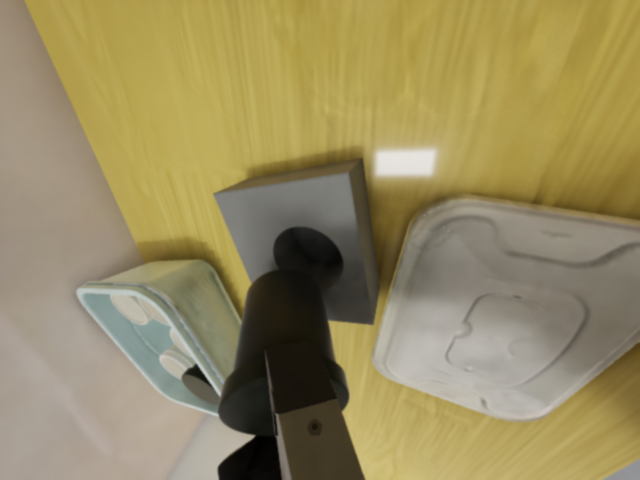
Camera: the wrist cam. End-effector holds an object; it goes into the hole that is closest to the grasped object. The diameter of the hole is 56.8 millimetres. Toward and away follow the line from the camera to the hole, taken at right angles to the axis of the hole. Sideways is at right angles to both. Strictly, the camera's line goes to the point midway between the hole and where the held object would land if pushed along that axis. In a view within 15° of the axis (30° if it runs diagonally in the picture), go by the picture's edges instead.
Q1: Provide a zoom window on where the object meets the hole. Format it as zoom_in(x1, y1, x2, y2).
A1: zoom_in(190, 220, 370, 400)
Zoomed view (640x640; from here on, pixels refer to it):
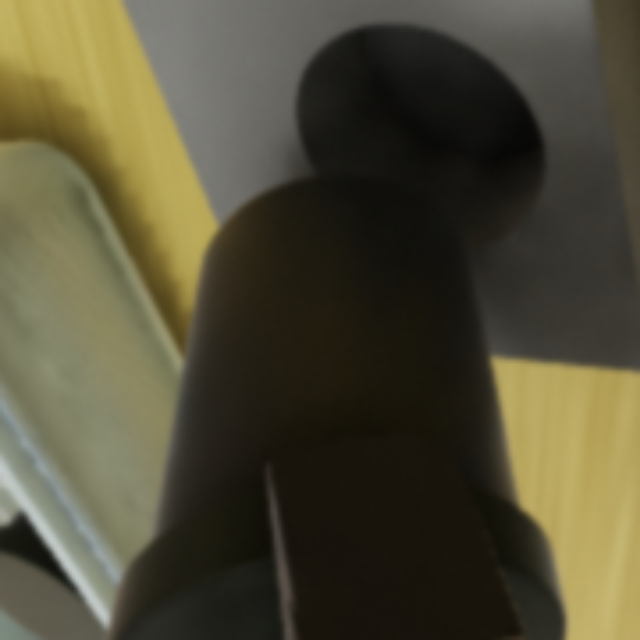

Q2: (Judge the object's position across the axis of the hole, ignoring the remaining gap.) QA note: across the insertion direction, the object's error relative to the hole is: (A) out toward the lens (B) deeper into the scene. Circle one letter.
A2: B

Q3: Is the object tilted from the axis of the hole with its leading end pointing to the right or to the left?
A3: left

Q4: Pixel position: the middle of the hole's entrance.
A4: [415, 144]

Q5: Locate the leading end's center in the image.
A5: [339, 271]

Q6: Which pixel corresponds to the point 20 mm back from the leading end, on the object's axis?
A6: [339, 348]

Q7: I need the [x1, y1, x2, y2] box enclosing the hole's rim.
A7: [296, 24, 545, 250]

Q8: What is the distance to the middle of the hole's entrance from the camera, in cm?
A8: 17.5 cm

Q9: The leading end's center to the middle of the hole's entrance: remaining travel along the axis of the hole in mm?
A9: 19.1 mm

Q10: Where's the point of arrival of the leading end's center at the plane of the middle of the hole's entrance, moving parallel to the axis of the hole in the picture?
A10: [376, 215]
